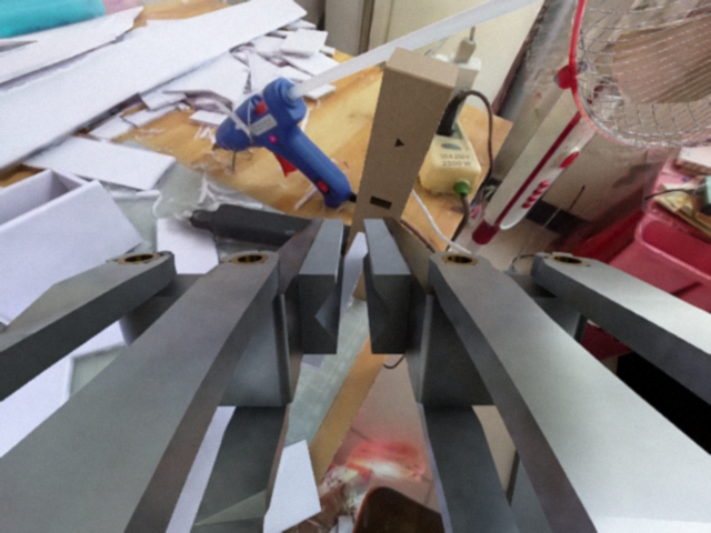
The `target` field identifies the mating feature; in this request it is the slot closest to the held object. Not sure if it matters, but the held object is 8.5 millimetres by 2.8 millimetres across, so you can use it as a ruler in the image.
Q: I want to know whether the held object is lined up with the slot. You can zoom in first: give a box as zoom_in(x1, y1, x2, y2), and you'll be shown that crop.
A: zoom_in(300, 170, 430, 300)
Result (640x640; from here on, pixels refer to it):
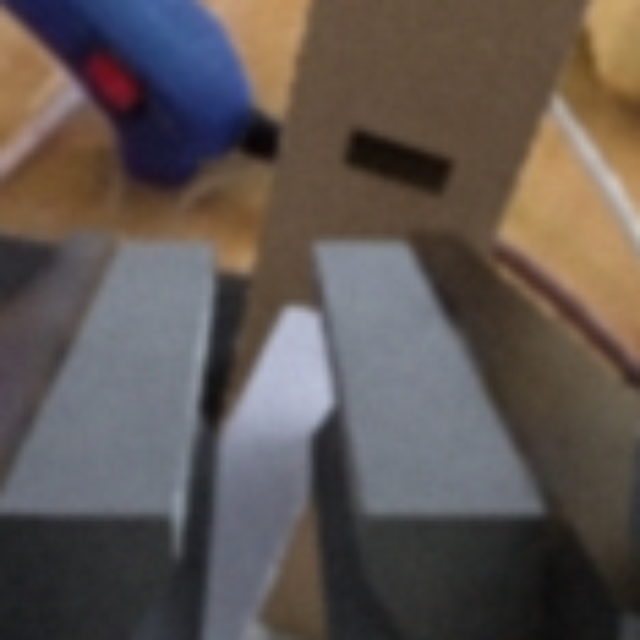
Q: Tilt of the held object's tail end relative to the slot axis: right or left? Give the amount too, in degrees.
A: 2 degrees left
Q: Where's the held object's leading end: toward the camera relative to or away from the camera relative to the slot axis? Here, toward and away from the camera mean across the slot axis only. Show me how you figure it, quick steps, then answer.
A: Leading end at [328, 325], slot at [396, 162]
Gap along the axis ≈ 19.1 mm
Pushed straight in, it lands at [380, 190]
Its miss has a component of 31.9 px away from the camera
Scale that way ≈ 7.49 px/mm
Offset = 31.9 / 7.49 = 4.3 mm
Answer: Away
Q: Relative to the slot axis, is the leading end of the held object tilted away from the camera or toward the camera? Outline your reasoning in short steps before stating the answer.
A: Leading end at [328, 325]
30 mm back along its center line: [223, 555]
If it were straight, that would be at [229, 586]
The difference has a component of 23.9 px toward the camera
At about 6.23 px/mm, that's 23.9 / 6.23 = 3.8 mm
Its tail end leans asin(3.8 / 30) = 7° that way, so its leading end points away from the camera
Answer: Away
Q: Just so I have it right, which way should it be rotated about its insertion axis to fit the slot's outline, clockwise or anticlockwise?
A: Clockwise
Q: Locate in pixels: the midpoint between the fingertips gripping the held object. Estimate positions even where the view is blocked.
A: [264, 363]
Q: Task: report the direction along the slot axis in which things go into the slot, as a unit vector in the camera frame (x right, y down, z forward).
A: [0.29, -0.77, 0.56]
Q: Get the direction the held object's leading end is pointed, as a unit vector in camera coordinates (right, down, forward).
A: [0.30, -0.68, 0.66]
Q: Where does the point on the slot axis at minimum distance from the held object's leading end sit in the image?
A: [345, 298]
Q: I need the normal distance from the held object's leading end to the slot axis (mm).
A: 4.3
